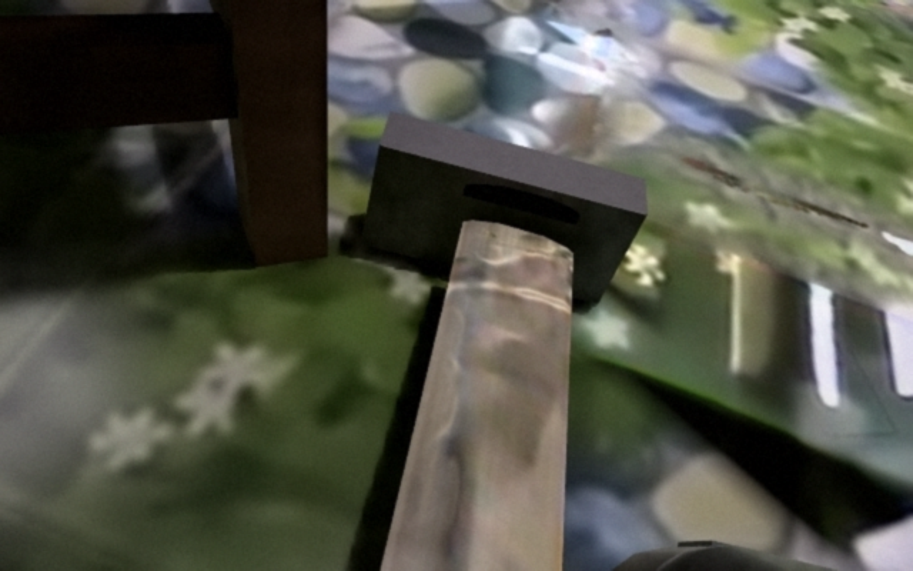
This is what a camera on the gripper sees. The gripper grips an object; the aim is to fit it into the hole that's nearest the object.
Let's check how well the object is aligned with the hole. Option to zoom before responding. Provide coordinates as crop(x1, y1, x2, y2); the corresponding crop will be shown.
crop(290, 21, 840, 571)
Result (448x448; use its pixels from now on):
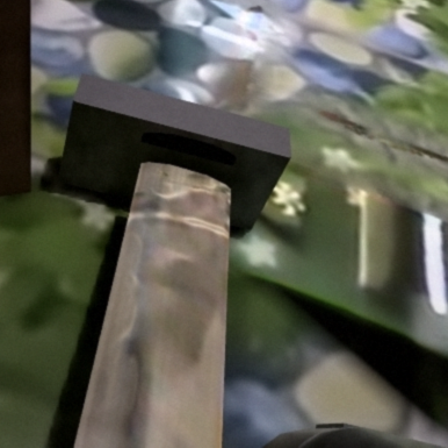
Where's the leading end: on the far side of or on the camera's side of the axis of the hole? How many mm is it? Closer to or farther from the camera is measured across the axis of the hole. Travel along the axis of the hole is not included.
far side, 12.9 mm
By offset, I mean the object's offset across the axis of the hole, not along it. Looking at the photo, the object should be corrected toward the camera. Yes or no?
Yes
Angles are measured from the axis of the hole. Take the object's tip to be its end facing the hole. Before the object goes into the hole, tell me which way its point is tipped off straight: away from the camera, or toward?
Away
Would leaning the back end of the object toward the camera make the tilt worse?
Yes
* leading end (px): (185, 176)
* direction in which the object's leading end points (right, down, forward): [0.13, -0.58, 0.81]
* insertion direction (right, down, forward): [0.13, -0.72, 0.68]
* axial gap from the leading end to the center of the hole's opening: 8.0 mm
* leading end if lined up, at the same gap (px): (188, 157)
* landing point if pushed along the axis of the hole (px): (187, 166)
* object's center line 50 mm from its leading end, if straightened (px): (177, 253)
